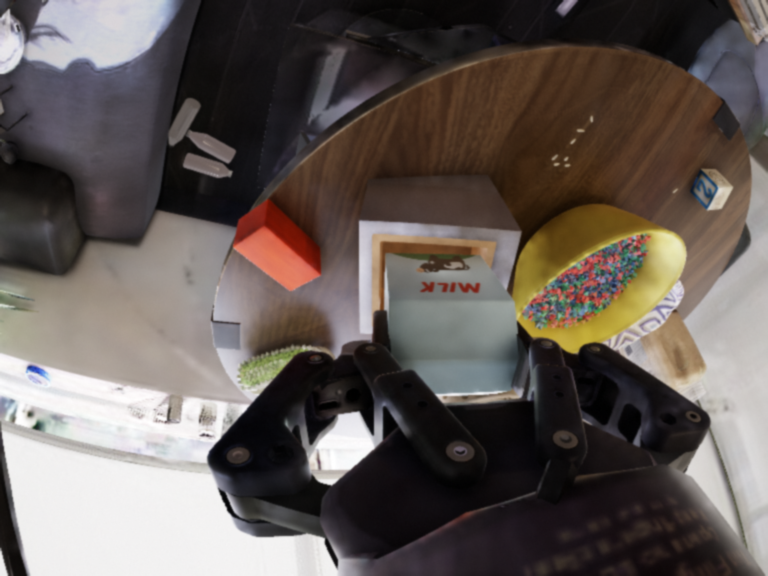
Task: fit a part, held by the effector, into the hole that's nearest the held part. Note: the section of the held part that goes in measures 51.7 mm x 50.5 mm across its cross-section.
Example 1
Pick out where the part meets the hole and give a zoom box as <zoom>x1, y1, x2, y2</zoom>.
<zoom>280, 160, 550, 430</zoom>
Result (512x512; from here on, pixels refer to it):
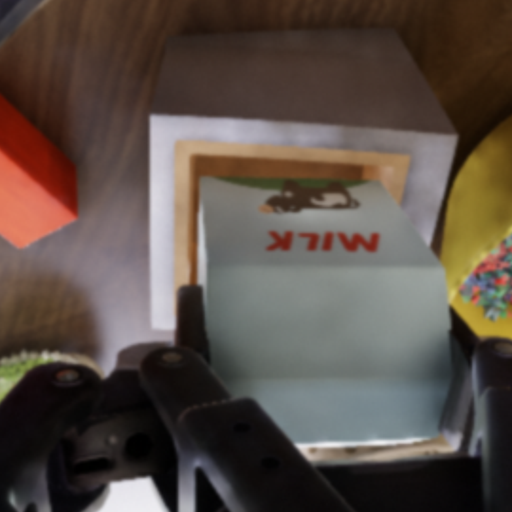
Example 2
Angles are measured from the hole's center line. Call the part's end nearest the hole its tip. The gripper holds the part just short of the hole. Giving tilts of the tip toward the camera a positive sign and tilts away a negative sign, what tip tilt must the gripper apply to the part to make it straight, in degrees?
+10.3°
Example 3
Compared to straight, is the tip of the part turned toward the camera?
No
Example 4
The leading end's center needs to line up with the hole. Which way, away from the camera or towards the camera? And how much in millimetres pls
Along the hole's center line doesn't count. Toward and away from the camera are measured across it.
1 mm towards
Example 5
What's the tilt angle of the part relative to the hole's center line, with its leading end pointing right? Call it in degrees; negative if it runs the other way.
-5.3
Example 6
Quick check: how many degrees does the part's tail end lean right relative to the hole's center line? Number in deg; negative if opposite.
5.3
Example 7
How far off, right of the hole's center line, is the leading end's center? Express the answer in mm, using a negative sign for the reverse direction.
0
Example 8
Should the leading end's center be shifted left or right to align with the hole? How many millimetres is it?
0 mm
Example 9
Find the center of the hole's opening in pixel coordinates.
[284, 241]
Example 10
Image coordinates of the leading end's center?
[286, 258]
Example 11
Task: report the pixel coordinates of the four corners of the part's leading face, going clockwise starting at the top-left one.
[199, 175], [381, 179], [359, 329], [196, 330]
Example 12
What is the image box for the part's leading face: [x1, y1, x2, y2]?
[196, 175, 381, 330]
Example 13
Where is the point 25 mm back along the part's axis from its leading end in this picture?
[298, 301]
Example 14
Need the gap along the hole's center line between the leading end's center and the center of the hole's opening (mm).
7
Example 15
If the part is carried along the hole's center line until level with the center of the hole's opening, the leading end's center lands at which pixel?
[284, 244]
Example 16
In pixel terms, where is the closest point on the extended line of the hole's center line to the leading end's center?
[285, 255]
